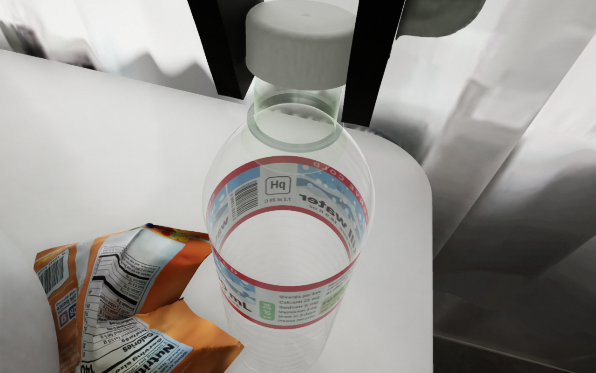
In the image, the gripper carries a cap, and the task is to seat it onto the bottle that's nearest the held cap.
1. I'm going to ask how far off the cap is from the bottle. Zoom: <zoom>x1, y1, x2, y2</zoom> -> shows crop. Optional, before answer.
<zoom>180, 0, 420, 240</zoom>
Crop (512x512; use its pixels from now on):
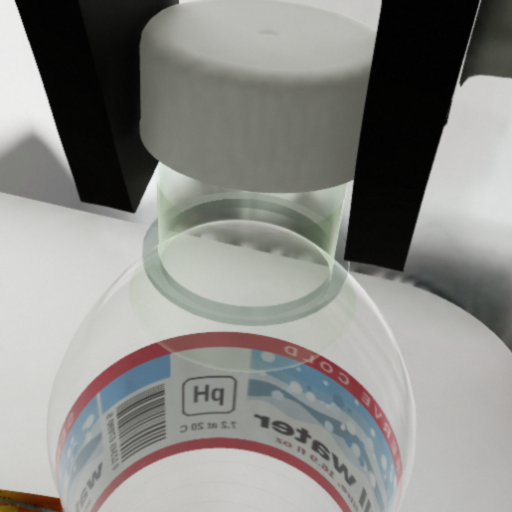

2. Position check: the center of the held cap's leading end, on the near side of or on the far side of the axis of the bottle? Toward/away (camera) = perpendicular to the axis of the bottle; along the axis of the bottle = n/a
Near side

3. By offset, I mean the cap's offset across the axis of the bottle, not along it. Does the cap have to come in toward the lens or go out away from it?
out

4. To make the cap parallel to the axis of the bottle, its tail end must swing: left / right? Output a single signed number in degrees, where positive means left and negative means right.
0

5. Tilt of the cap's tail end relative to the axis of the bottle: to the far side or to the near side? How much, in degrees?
Far side, 5°

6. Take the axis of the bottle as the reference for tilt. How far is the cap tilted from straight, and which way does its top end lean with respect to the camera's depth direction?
5 degrees, top end away from the camera
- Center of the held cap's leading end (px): (259, 135)
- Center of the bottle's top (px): (246, 248)
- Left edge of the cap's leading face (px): (141, 123)
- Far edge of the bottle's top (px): (252, 190)
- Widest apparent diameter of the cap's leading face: 239 px
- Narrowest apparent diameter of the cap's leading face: 102 px
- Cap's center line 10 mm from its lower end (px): (267, 44)
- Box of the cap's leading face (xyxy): [139, 88, 377, 193]
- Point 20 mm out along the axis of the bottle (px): (258, 107)
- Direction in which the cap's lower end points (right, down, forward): [-0.08, 0.72, 0.68]
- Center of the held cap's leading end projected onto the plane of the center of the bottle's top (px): (248, 259)
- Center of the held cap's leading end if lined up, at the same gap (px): (257, 124)
